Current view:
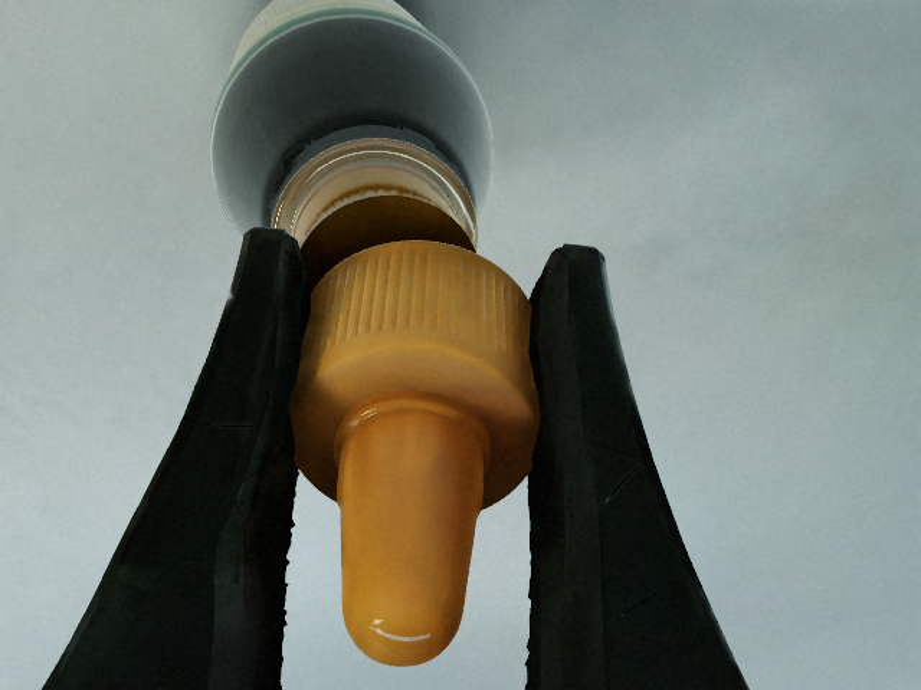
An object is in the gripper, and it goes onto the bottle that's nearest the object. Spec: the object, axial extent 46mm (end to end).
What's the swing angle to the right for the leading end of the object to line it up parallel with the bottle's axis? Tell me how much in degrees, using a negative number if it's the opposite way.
-12

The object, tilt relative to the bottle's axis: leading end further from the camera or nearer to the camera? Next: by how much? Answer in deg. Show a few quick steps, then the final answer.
Leading end at (420, 337)
30 mm back along its center line: (408, 515)
If it were straight, that would be at (457, 461)
The difference has a component of 46.3 px further from the camera
At about 7.9 px/mm, that's 46.3 / 7.9 = 5.9 mm
Its rear end leans asin(5.9 / 30) = 11° that way, so its leading end points nearer to the camera
=> 11 degrees nearer

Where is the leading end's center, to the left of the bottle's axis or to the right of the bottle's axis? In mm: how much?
2.3 mm right

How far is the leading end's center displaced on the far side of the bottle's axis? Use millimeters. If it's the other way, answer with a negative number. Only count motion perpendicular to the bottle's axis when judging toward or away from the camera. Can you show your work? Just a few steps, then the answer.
Leading end at (420, 337), bottle at (388, 287)
Gap along the axis ≈ 4.5 mm
Pushed straight on, it lands at (415, 323)
Its miss has a component of 41.6 px further from the camera
Scale that way ≈ 6.82 px/mm
Offset = 41.6 / 6.82 = 6.1 mm
=> 6.1

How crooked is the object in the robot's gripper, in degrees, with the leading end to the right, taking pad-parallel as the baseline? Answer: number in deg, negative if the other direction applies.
1
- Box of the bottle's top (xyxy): [290, 194, 481, 372]
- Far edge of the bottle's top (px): (411, 369)
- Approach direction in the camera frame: [-0.17, -0.43, 0.89]
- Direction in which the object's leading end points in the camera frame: [0.01, -0.64, 0.77]
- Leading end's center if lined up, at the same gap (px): (391, 300)
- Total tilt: 17 degrees
